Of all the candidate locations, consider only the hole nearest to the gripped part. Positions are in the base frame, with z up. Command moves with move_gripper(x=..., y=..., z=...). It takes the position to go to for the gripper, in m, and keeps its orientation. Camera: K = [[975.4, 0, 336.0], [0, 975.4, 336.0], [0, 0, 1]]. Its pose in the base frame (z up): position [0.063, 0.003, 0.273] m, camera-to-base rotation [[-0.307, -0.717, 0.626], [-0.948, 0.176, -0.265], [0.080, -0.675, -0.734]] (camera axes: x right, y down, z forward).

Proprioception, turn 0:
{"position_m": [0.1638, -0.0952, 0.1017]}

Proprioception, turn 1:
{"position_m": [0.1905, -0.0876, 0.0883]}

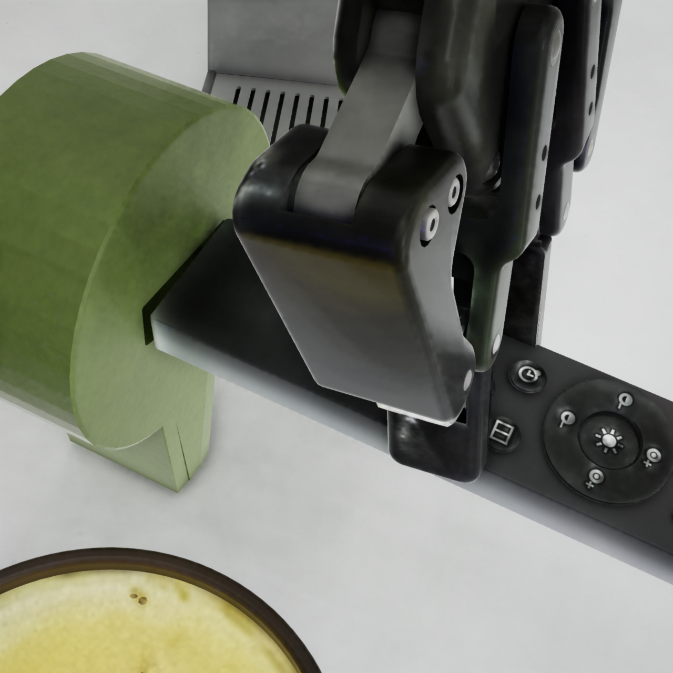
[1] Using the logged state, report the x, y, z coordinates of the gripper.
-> [0.1905, -0.0876, 0.0883]
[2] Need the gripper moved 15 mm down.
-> move_gripper(x=0.1905, y=-0.0876, z=0.0733)
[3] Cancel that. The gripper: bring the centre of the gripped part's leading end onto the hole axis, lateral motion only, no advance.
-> move_gripper(x=0.1909, y=-0.0880, z=0.0866)
